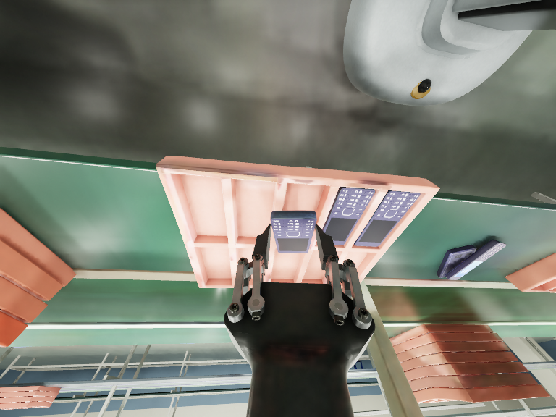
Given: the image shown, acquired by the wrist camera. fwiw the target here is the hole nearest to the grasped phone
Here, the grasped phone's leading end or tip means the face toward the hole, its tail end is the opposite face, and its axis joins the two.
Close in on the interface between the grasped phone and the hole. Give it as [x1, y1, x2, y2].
[200, 130, 370, 300]
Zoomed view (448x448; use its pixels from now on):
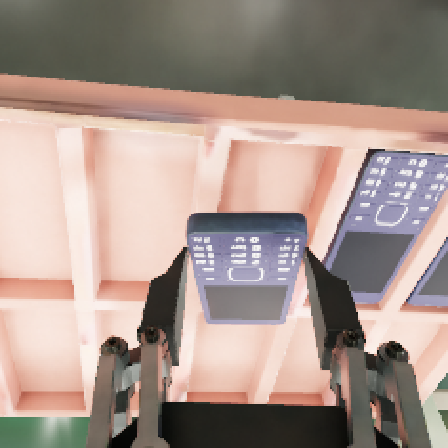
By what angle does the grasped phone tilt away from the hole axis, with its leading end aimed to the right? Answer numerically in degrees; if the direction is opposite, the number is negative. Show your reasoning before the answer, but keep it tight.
Leading end at (245, 268)
10 mm back along its center line: (245, 284)
If it were straight, that would be at (247, 281)
The difference has a component of 2.3 px to the left
At about 1.77 px/mm, that's 2.3 / 1.77 = 1.3 mm
Its tail end leans asin(1.3 / 10) = 7° that way, so its leading end points to the right
Answer: 7
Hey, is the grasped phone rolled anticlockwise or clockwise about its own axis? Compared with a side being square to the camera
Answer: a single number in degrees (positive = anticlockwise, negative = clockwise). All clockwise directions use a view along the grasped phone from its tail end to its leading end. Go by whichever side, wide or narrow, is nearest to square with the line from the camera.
-1
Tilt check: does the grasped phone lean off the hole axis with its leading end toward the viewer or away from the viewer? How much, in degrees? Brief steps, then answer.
Leading end at (245, 268)
10 mm back along its center line: (245, 284)
If it were straight, that would be at (247, 281)
The difference has a component of 3.3 px away from the viewer
At about 1.15 px/mm, that's 3.3 / 1.15 = 2.9 mm
Its tail end leans asin(2.9 / 10) = 17° that way, so its leading end points toward the viewer
Answer: toward, 17°
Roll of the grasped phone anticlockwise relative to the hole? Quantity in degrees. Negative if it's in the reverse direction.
11
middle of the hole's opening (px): (262, 237)
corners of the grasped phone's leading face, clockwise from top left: (190, 209), (302, 208), (281, 306), (208, 305)
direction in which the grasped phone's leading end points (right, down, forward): [0.03, -0.85, 0.53]
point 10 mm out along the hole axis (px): (264, 249)
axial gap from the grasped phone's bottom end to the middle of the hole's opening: 25.0 mm
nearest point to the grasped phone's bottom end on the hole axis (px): (268, 267)
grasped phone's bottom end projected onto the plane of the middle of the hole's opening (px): (240, 238)
